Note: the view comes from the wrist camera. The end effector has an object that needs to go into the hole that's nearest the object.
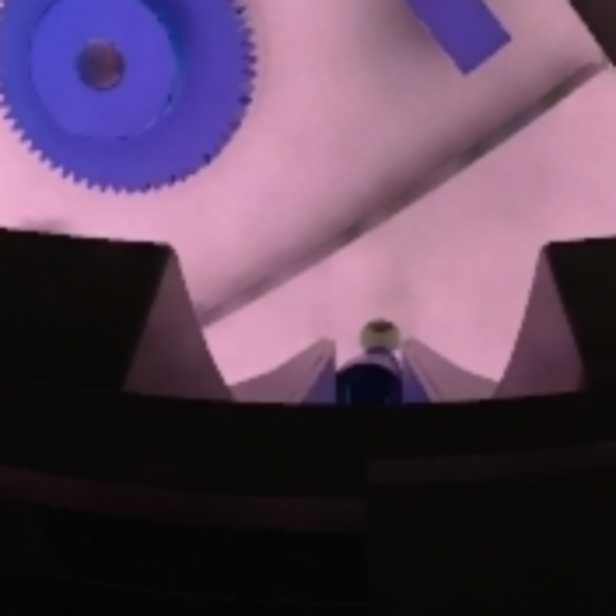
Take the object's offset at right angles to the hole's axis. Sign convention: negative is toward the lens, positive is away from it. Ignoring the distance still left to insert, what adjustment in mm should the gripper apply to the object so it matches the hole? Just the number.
3

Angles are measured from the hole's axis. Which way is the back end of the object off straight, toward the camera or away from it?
Toward the camera, by 15°.

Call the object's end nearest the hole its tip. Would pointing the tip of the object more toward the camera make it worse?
No

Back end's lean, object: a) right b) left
b

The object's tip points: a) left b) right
b

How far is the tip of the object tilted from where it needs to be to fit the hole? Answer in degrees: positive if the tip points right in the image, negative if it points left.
+4°
